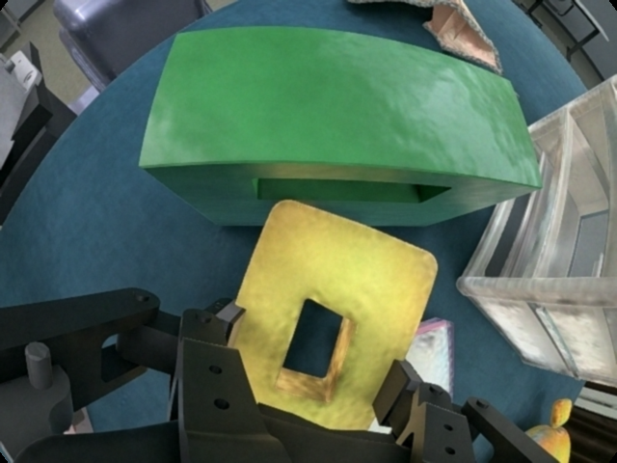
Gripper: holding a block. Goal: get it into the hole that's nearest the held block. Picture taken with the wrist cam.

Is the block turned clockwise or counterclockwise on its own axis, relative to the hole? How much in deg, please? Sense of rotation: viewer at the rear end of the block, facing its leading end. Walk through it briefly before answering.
Across its leading end, its midline runs from (286, 202) to (421, 251)
Matched to the hole, that would run from (286, 201) to (418, 251)
So it's rolled about 5° counterclockwise
=> Counterclockwise, 5°

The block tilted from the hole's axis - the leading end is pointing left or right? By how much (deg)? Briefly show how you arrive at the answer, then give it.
Leading end at (356, 227)
50 mm back along its center line: (316, 340)
If it were straight, that would be at (358, 346)
The difference has a component of 41.8 px left
At about 2.4 px/mm, that's 41.8 / 2.4 = 17.4 mm
Its rear end leans asin(17.4 / 50) = 20° that way, so its leading end points right
=> Right, 20°

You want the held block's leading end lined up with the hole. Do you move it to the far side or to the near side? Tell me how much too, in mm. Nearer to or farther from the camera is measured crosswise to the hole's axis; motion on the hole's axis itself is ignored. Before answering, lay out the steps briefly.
Leading end at (356, 227), hole at (354, 192)
Gap along the axis ≈ 10.8 mm
Pushed straight in, it lands at (355, 202)
Its miss has a component of 10.0 px to the far side
Scale that way ≈ 0.65 px/mm
Offset = 10.0 / 0.65 = 15.4 mm
=> Near side, 15.4 mm

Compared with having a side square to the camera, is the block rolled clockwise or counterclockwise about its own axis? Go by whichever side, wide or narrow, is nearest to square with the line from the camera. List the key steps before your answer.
Across its leading end, its midline runs from (286, 202) to (421, 251)
Square to the camera, that would run from (288, 205) to (425, 250)
So it's rolled about 9° clockwise
=> Clockwise

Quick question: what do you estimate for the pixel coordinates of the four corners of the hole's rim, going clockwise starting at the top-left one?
(251, 178), (453, 187), (420, 203), (257, 199)

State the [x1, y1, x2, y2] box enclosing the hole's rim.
[251, 178, 453, 203]

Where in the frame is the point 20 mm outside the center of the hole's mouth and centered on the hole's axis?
(356, 246)

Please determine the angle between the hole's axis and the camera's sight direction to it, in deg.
74°

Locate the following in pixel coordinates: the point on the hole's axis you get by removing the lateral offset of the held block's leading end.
(355, 221)
